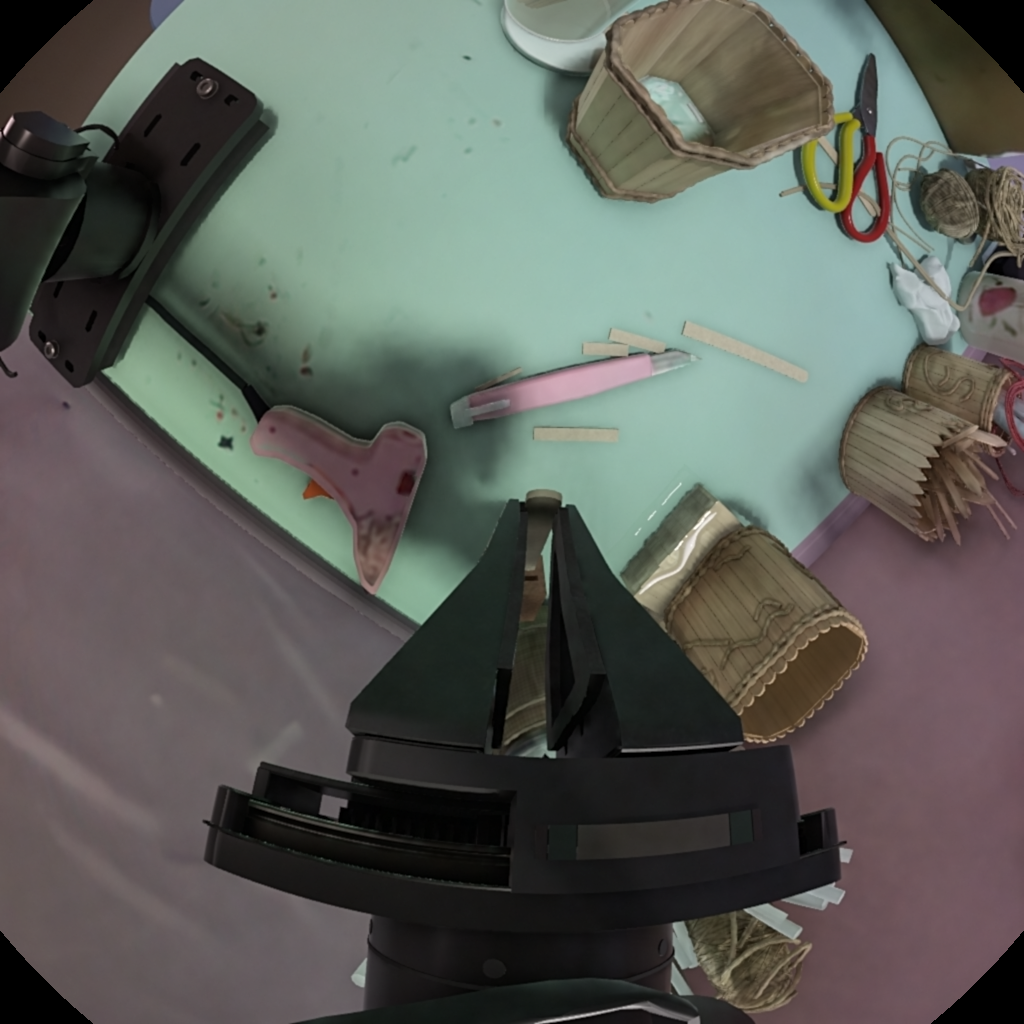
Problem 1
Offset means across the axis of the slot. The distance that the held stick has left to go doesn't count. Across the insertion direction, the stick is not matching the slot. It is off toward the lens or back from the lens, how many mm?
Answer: Toward the lens, 5.8 mm.
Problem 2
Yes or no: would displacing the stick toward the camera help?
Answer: No
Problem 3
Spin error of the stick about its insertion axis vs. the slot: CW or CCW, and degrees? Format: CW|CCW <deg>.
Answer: CW 7.4
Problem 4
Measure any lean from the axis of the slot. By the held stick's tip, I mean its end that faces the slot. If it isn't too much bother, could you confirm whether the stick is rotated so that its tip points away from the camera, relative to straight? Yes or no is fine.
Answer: Yes
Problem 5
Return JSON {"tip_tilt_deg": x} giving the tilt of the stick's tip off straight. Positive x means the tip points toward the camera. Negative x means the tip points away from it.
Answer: {"tip_tilt_deg": -15.5}
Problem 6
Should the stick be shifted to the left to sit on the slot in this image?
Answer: No
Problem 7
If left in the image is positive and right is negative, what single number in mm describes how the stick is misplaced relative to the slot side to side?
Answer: +3.7 mm
